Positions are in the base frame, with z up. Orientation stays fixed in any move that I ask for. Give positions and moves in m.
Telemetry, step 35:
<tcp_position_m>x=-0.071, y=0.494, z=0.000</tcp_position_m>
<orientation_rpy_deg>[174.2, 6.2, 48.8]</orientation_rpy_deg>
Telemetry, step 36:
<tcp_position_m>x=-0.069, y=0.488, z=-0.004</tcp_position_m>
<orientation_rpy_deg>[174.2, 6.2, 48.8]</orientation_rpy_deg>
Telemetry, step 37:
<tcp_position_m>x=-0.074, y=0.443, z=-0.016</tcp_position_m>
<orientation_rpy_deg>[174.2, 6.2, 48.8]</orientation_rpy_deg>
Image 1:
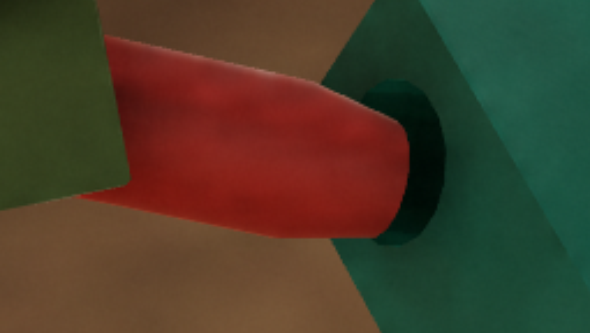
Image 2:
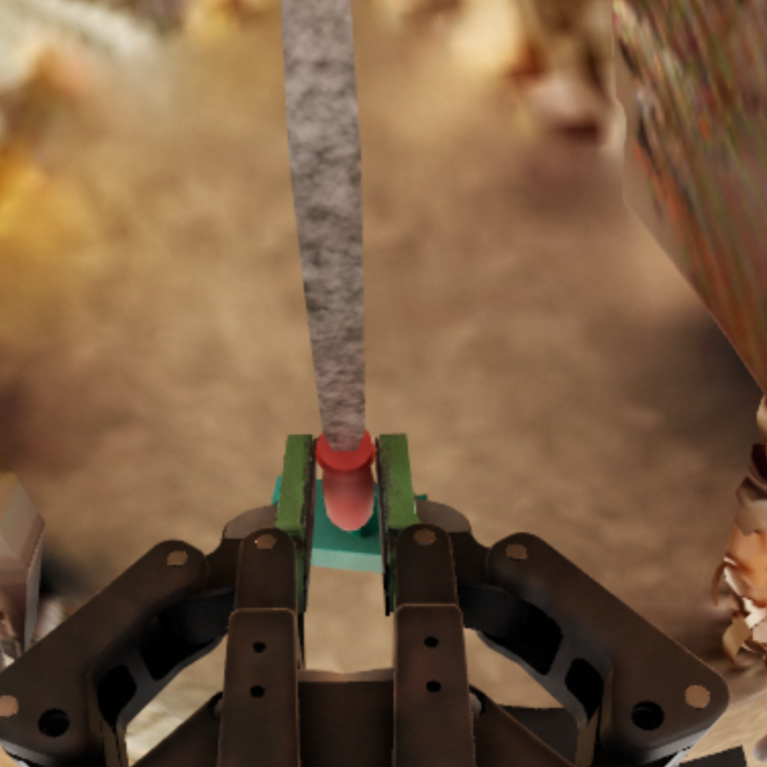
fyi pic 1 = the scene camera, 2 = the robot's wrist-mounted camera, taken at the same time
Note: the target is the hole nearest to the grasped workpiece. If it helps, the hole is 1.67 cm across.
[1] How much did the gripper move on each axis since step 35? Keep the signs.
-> x=-0.003, y=-0.051, z=-0.016
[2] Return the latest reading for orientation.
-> [174.2, 6.2, 48.8]
